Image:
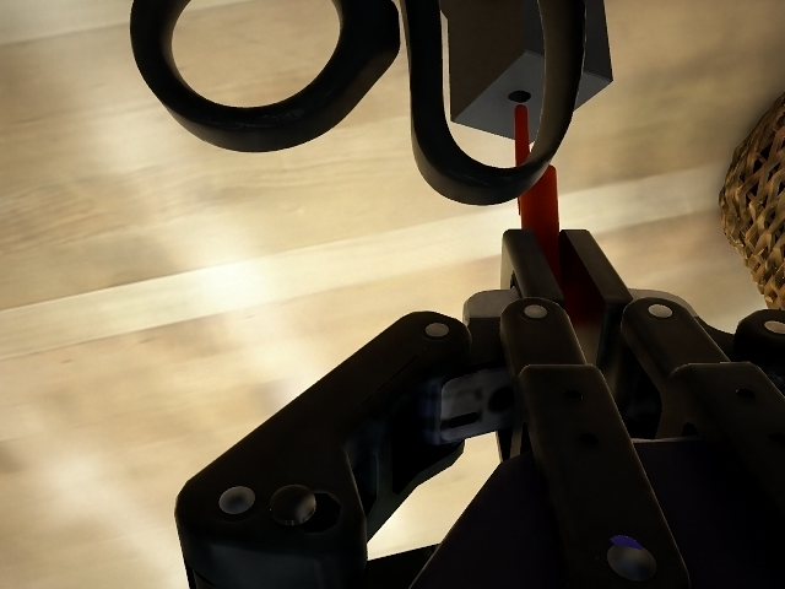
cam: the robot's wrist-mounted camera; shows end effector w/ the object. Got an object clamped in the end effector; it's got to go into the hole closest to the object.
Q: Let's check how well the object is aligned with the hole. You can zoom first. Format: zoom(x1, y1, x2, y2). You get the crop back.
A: zoom(470, 70, 600, 200)
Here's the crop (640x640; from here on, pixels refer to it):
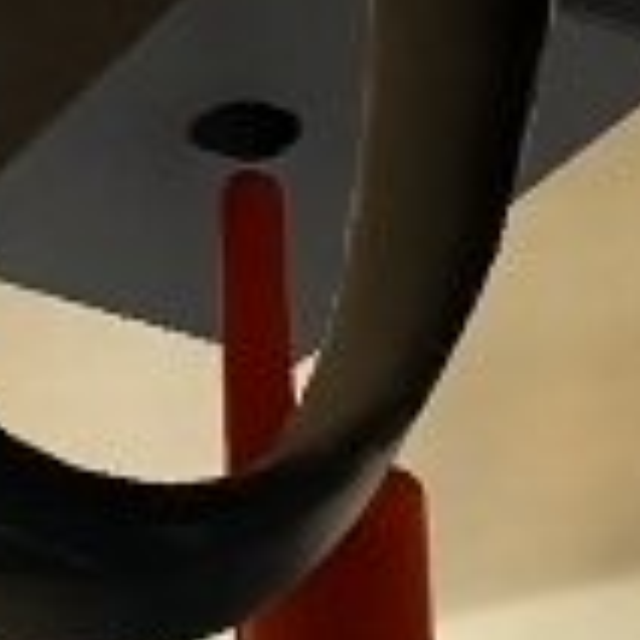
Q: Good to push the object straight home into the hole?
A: Yes. It's lined up and straight, so guide it straight in.
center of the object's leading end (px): x=250, y=177
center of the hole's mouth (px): x=246, y=130
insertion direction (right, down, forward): [0.00, -0.95, 0.31]
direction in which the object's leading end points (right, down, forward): [0.02, -0.95, 0.33]
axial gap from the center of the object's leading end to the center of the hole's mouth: 2.9 mm
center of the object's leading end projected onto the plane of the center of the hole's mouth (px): x=247, y=131
